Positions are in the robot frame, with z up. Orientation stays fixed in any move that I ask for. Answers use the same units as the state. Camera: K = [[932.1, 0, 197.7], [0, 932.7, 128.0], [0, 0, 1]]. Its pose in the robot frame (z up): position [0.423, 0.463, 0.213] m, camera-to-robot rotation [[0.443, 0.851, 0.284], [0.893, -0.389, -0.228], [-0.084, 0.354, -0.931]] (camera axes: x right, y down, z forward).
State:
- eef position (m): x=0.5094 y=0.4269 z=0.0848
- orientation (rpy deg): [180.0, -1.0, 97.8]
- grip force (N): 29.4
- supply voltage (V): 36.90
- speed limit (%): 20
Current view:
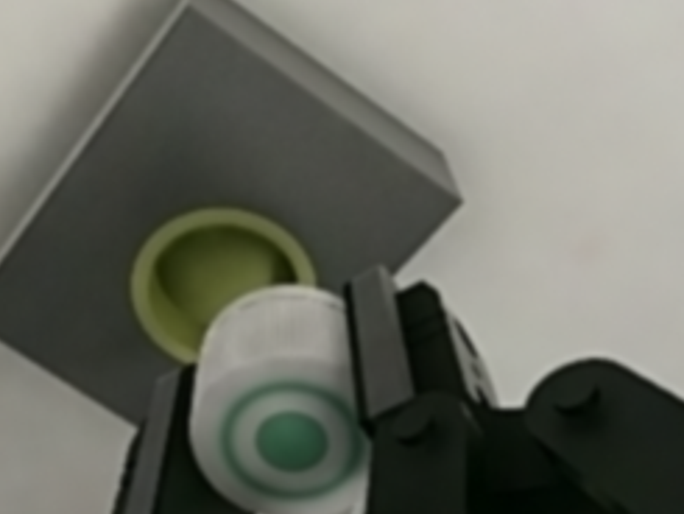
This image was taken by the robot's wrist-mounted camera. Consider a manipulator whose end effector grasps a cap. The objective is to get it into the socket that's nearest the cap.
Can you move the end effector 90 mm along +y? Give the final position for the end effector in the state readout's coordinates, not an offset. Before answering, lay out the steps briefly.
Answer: Now at x=0.5094 y=0.4269 z=0.0848
Move by x=0.0000 y=0.0900 z=0.0000
x: 0.5094 + 0.0000 = 0.5094
y: 0.4269 + 0.0900 = 0.5169
z: 0.0848 + 0.0000 = 0.0848
=> x=0.5094 y=0.5169 z=0.0848

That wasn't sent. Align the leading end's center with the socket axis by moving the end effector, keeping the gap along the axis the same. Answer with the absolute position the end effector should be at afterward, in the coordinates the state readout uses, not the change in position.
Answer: x=0.5131 y=0.4100 z=0.0848
